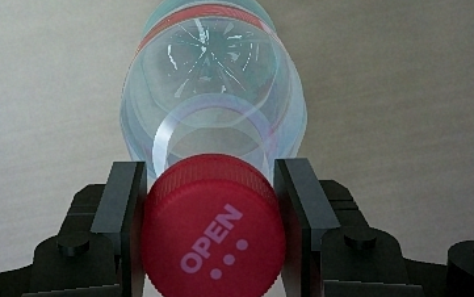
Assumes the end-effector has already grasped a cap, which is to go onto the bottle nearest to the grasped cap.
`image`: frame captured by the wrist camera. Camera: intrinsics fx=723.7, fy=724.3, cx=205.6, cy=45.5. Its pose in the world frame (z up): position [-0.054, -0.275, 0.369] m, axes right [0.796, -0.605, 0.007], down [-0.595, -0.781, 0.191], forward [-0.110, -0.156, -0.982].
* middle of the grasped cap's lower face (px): (211, 218)
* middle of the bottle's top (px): (215, 155)
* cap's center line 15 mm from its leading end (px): (213, 250)
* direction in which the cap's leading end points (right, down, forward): [-0.02, -0.18, 0.98]
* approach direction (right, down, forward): [-0.01, -0.19, 0.98]
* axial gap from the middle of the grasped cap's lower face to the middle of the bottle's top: 32.4 mm
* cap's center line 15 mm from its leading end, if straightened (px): (212, 251)
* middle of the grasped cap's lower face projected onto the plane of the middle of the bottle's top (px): (209, 164)
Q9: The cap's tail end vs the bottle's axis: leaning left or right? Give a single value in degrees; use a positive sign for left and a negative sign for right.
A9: -1
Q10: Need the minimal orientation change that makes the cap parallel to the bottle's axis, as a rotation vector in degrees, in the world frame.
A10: [0, -1, 0]
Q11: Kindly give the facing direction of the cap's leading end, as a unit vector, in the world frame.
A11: [-0.01, 0.00, -1.00]
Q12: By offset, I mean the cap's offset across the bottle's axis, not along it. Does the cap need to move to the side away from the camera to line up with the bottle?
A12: No
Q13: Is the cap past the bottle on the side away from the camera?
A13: Yes
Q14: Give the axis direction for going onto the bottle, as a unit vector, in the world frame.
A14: [0.00, 0.00, -1.00]
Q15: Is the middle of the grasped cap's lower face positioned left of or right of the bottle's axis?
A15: left
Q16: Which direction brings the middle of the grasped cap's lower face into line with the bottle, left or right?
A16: right
